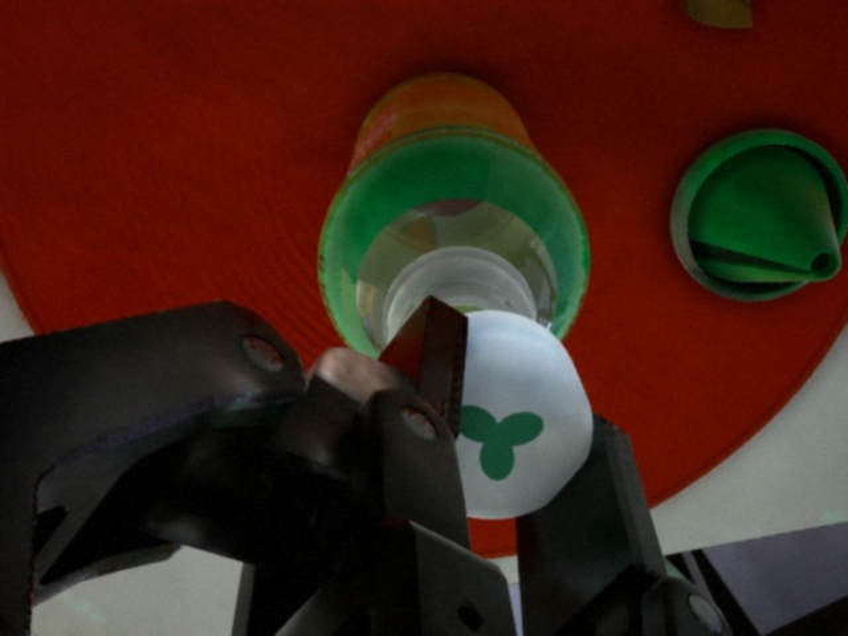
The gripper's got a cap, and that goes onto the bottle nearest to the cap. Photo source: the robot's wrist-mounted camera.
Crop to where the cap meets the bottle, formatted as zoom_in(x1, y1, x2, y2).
zoom_in(290, 190, 660, 560)
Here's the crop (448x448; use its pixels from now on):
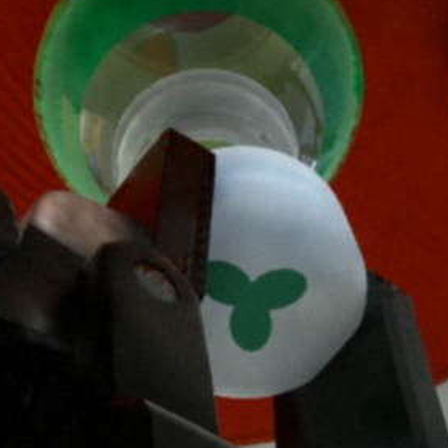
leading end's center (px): (239, 246)
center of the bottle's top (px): (209, 201)
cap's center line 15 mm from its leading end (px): (248, 294)
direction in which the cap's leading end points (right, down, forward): [-0.01, -0.33, 0.95]
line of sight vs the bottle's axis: 24°
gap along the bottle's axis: 22 mm
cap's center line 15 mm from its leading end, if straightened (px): (247, 297)
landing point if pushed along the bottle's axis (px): (230, 187)
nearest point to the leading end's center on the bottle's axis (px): (216, 262)
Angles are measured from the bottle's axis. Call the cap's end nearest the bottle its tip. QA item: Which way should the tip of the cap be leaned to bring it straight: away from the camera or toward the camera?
The tip should be leaned 2° toward the camera.
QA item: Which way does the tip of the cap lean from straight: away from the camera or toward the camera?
The tip leans 2° away from the camera.
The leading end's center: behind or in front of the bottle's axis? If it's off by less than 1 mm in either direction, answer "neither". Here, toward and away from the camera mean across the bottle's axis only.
in front
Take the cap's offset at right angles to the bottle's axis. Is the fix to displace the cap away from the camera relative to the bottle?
Yes
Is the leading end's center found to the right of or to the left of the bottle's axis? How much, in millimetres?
right, 3 mm
